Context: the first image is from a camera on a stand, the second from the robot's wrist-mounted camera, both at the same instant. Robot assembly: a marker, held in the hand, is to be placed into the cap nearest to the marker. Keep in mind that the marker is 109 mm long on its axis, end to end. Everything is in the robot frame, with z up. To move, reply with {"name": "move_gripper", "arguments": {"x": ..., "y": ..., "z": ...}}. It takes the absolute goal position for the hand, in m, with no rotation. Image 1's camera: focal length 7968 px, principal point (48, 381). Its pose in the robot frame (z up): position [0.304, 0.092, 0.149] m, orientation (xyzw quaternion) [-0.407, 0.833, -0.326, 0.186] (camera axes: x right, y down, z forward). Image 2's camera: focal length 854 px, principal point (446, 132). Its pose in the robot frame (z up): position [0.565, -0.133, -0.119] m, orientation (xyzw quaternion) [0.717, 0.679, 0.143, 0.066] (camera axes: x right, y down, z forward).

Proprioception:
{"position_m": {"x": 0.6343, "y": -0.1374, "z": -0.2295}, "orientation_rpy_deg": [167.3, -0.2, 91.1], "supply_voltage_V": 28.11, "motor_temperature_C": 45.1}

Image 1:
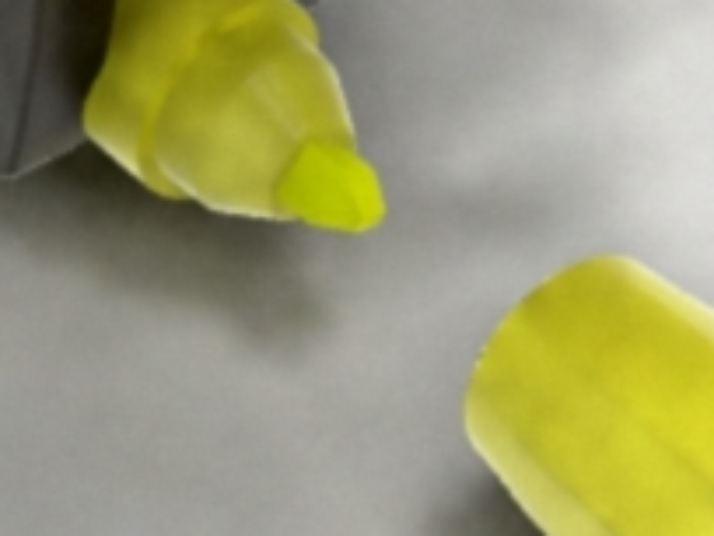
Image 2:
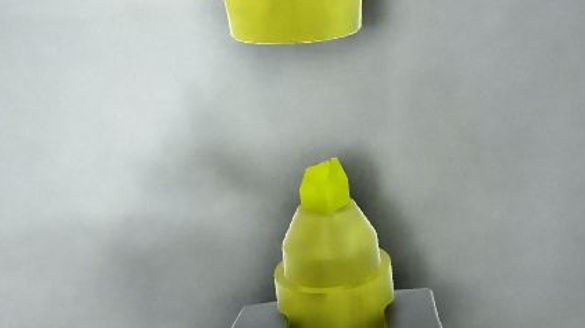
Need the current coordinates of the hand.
{"x": 0.6343, "y": -0.1374, "z": -0.2295}

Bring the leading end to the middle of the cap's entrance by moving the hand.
{"name": "move_gripper", "arguments": {"x": 0.6176, "y": -0.1394, "z": -0.2296}}
